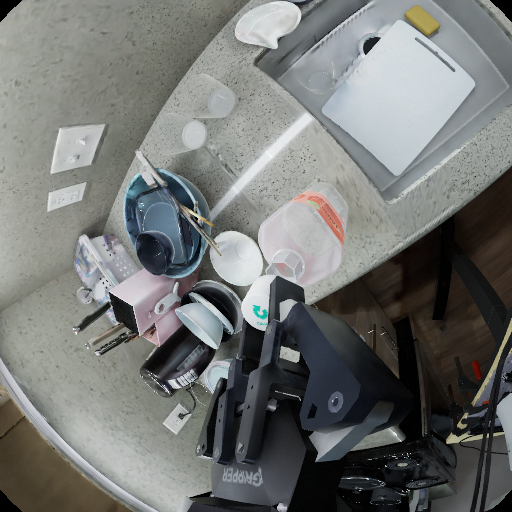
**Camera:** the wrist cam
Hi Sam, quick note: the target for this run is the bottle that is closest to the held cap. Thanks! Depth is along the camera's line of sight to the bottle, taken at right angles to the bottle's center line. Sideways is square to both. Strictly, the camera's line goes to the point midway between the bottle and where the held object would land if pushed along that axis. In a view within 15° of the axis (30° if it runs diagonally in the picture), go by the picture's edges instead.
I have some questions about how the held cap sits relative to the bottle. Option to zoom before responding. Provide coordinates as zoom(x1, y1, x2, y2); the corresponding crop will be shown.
zoom(230, 250, 330, 350)
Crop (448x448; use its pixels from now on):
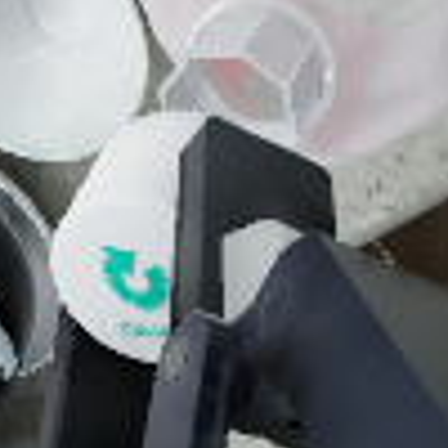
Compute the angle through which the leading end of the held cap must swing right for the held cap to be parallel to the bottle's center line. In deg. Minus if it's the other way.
+2
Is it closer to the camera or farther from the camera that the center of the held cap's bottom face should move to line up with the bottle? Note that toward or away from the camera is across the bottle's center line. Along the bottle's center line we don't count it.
Farther
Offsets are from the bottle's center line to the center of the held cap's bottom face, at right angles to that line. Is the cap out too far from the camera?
No
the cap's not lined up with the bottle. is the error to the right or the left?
to the right
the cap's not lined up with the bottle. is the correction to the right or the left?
to the left
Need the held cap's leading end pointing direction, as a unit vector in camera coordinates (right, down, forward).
[0.36, -0.39, 0.85]
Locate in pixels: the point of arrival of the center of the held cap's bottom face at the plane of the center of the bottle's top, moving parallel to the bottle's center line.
[251, 111]
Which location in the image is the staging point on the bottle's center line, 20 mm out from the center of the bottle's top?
[191, 167]
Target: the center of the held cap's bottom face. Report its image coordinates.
[194, 201]
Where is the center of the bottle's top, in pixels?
[226, 114]
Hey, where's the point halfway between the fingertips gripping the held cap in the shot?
[190, 234]
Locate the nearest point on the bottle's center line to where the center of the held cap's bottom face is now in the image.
[166, 203]
